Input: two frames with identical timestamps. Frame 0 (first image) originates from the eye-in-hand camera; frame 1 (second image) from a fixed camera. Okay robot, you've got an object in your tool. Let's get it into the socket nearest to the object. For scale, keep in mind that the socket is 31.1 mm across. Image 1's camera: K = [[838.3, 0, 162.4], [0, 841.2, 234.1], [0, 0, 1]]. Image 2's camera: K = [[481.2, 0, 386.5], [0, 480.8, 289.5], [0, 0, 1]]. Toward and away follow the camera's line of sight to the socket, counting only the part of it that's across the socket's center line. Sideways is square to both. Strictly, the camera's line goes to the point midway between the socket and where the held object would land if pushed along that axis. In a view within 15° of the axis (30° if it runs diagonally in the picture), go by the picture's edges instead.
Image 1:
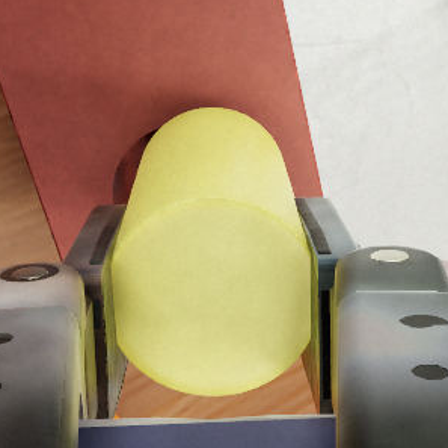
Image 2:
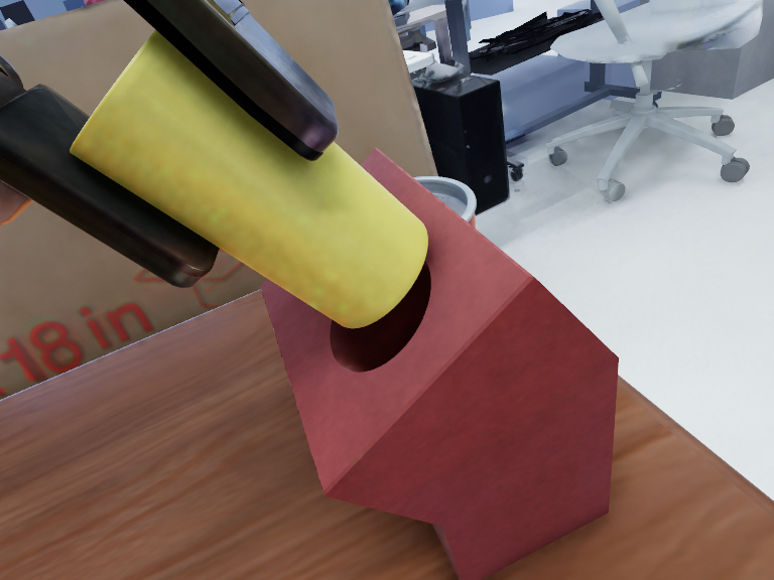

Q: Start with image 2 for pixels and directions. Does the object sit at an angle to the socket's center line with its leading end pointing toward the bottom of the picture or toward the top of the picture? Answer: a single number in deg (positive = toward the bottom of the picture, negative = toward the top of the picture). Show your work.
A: Leading end at (377, 271)
50 mm back along its center line: (177, 117)
If it were straight, that would be at (172, 128)
The difference has a component of 12.6 px toward the top of the picture
At about 5.97 px/mm, that's 12.6 / 5.97 = 2.1 mm
Its tail end leans asin(2.1 / 50) = 2° that way, so its leading end points toward the bottom of the picture
So: 2

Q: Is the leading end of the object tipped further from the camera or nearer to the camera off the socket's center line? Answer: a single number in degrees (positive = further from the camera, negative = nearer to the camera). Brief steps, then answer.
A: If it were straight, the object would be seen about 55° from end-on
It's seen about 59° from end-on
Its tail end leans 59 - 55 = 4° further from the camera, so its leading end points nearer to the camera
So: -4
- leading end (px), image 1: (211, 179)
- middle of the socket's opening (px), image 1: (186, 195)
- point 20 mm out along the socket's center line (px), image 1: (182, 235)
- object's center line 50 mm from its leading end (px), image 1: (211, 275)
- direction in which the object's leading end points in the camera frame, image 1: [0.06, -0.34, 0.94]
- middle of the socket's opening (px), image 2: (376, 307)
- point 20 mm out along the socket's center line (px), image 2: (310, 265)
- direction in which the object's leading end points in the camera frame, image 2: [0.67, 0.50, 0.54]
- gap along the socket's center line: 3.9 mm
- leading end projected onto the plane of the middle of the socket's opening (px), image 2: (389, 278)
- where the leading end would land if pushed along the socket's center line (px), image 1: (211, 173)

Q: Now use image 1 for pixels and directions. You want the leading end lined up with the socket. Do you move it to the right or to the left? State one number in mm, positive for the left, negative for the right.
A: 5.0
